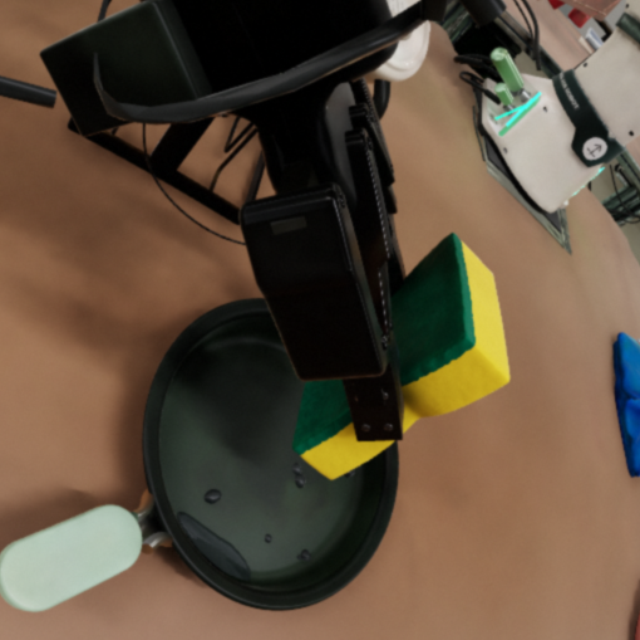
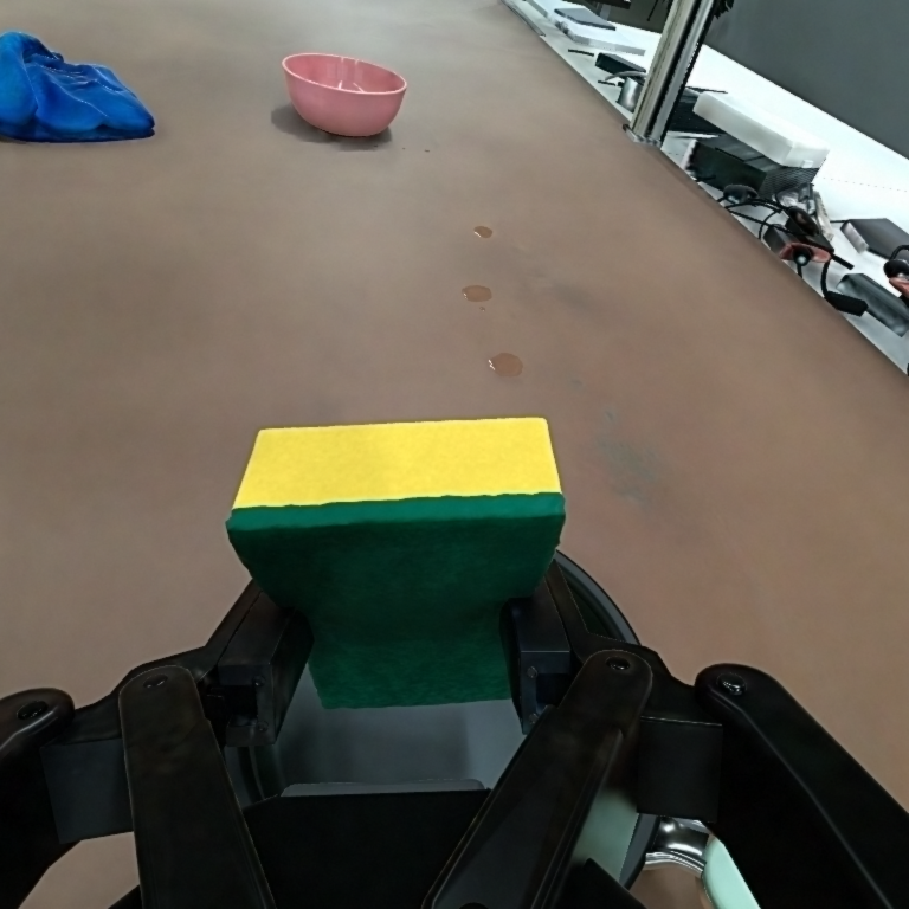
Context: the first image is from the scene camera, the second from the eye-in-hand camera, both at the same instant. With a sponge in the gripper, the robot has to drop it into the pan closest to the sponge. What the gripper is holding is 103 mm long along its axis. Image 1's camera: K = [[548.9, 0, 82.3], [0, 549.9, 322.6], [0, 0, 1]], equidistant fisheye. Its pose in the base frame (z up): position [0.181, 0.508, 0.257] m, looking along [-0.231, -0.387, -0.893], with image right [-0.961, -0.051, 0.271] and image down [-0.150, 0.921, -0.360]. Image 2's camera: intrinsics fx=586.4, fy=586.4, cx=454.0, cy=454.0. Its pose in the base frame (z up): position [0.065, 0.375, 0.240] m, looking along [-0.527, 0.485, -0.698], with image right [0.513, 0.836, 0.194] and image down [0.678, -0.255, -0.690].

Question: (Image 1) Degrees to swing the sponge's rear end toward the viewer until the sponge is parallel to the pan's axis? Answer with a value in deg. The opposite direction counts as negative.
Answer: 8

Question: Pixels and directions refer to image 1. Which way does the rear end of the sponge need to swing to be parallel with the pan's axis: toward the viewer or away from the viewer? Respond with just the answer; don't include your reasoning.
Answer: Toward

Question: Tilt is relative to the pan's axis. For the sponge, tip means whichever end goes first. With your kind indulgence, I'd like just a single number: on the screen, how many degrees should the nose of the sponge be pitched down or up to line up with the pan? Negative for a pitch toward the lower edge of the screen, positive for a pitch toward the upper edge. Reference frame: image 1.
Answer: +9°

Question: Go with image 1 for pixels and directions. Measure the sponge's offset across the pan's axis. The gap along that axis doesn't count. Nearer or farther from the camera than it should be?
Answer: farther

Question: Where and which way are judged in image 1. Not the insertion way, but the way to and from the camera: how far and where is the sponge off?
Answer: 11.7 mm too far from the camera
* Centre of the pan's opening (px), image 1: (292, 448)
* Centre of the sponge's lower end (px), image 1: (322, 406)
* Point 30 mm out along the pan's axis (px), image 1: (329, 437)
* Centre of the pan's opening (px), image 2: (457, 681)
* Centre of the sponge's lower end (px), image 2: (414, 665)
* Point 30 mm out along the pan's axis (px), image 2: (474, 644)
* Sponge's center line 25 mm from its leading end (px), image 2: (408, 631)
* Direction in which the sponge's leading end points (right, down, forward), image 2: [0.02, 0.68, 0.73]
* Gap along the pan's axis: 18.7 mm
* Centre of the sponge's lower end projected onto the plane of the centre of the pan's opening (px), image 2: (406, 687)
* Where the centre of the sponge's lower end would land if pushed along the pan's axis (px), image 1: (300, 415)

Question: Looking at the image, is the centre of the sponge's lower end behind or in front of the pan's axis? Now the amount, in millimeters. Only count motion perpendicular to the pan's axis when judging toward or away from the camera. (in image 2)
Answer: 10.1 mm in front

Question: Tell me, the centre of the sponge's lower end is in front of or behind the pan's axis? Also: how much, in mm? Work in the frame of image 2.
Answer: 10.1 mm in front

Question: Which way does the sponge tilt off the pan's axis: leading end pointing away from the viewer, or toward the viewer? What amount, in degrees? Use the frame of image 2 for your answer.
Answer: 6° away
